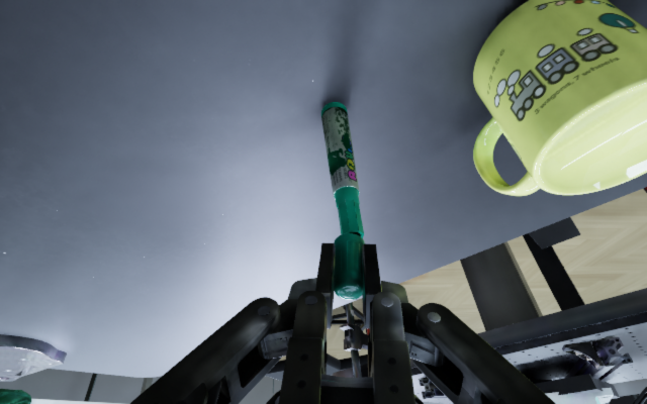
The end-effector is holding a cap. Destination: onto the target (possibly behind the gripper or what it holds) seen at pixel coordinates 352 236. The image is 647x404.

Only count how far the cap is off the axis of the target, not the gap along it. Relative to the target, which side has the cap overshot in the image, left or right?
Left
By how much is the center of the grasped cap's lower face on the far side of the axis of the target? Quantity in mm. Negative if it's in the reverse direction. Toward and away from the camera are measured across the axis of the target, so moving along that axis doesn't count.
-0.6
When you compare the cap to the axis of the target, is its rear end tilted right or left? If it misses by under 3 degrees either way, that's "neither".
Left
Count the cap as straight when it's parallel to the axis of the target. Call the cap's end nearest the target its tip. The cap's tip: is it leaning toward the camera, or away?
away
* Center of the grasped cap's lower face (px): (349, 244)
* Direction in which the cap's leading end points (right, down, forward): [0.06, -0.59, 0.80]
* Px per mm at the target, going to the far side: 0.9
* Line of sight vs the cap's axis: 43.5 degrees
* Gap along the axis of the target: 5.1 mm
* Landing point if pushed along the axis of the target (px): (348, 236)
